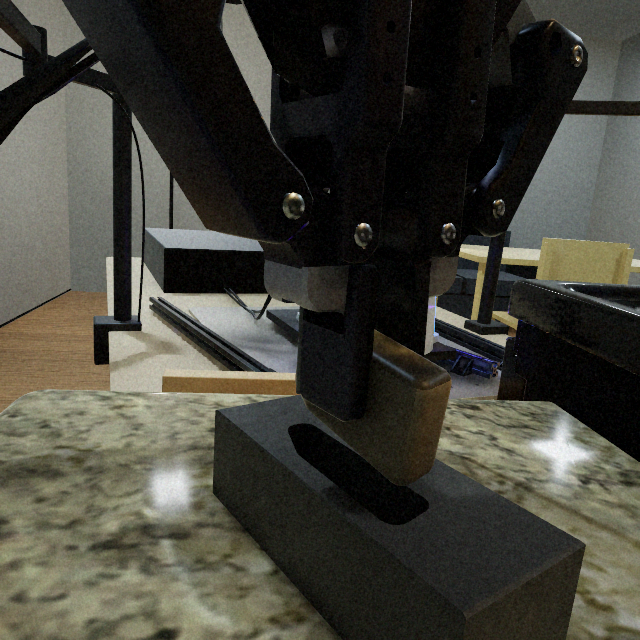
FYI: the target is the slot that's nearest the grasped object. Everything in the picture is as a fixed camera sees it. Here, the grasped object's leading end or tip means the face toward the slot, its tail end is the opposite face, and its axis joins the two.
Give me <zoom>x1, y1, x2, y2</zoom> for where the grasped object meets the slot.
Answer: <zoom>240, 320, 510, 590</zoom>
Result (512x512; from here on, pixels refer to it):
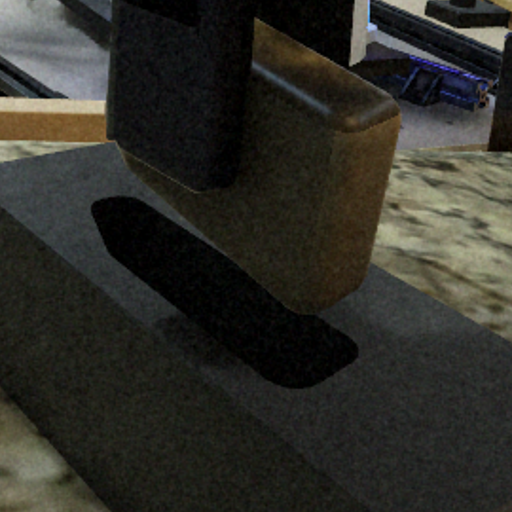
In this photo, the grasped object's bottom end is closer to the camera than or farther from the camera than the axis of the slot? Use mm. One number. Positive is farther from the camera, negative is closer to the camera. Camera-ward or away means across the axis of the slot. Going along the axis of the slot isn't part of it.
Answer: +0.6
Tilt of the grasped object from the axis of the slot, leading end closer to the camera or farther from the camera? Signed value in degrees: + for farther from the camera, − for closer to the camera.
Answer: +6
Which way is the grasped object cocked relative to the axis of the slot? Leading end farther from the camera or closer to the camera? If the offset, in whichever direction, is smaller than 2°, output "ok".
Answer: Farther
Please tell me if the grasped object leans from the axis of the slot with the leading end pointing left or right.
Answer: Left
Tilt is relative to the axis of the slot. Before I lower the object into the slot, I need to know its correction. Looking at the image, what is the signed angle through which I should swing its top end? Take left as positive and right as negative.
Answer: 4°
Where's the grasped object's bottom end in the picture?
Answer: (204,204)
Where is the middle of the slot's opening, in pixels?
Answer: (194,275)
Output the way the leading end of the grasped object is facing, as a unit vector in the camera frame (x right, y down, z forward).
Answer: [-0.13, 0.94, 0.33]
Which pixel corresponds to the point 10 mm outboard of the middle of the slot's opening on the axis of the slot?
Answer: (200,211)
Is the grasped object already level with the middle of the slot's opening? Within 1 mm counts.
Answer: No
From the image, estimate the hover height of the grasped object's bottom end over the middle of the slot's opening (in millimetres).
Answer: 10.9
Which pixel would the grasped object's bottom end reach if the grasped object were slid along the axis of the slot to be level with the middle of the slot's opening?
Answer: (198,274)
